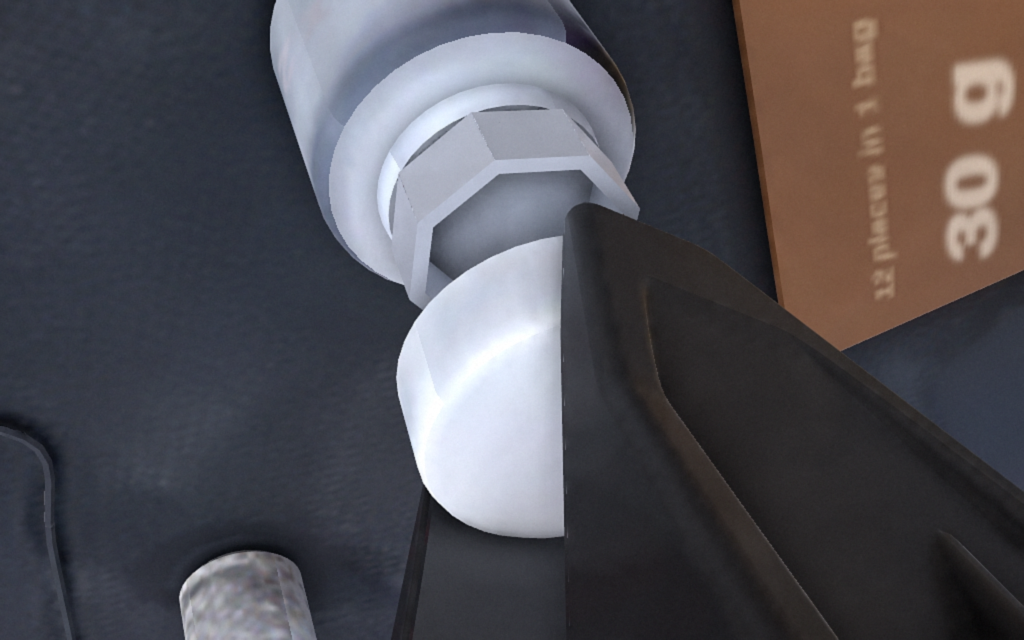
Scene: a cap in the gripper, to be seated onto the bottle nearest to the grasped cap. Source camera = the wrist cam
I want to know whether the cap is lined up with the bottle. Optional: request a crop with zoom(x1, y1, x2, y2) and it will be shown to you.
zoom(370, 90, 810, 530)
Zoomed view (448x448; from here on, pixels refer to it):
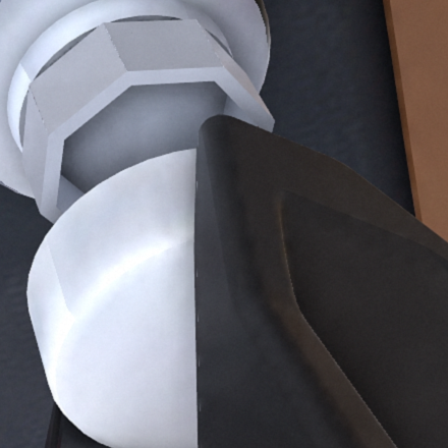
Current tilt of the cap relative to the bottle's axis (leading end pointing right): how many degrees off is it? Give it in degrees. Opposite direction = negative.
+2
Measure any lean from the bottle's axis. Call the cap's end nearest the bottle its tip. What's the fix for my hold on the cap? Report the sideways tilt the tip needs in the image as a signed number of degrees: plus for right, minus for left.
-2°
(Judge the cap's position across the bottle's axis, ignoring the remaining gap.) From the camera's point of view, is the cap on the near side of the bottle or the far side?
The far side.
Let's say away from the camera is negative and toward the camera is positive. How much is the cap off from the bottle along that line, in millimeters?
-4 mm
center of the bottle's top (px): (157, 167)
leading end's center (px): (181, 260)
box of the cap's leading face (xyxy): [24, 135, 330, 367]
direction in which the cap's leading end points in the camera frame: [-0.25, -0.67, 0.70]
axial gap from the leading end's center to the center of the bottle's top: 8 mm
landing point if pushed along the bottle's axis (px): (154, 202)
